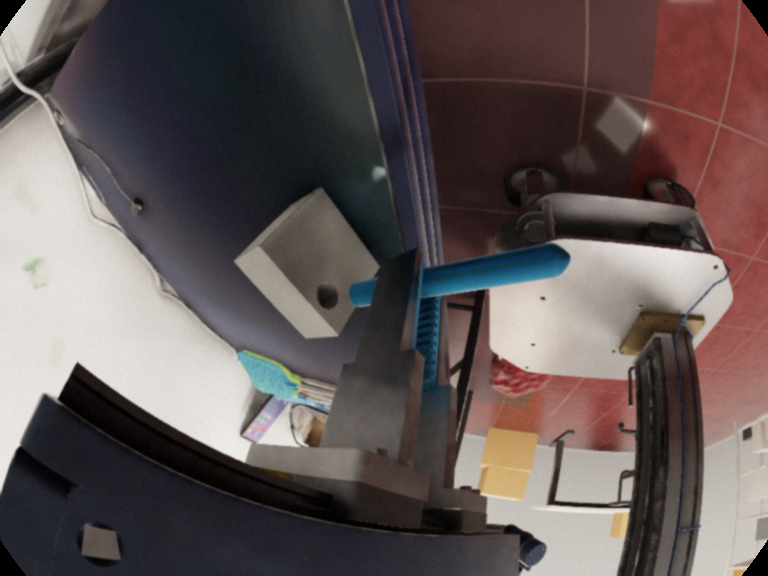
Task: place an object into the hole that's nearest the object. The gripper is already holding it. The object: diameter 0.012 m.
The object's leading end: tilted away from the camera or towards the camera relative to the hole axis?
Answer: Towards
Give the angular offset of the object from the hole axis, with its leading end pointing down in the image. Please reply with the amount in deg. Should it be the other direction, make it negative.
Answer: -1
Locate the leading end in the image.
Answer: (357, 294)
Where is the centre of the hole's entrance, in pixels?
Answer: (327, 295)
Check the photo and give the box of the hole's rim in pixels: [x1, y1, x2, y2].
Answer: [316, 282, 338, 309]
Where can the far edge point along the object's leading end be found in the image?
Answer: (365, 292)
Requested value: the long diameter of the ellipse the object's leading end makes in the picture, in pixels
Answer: 25 px
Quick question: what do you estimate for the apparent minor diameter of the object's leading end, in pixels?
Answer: 17 px
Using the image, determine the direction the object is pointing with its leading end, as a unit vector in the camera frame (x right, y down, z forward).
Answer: [-0.78, 0.14, 0.61]
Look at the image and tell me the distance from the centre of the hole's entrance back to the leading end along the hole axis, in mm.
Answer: 21 mm
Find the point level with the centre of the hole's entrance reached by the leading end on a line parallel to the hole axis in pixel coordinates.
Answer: (328, 300)
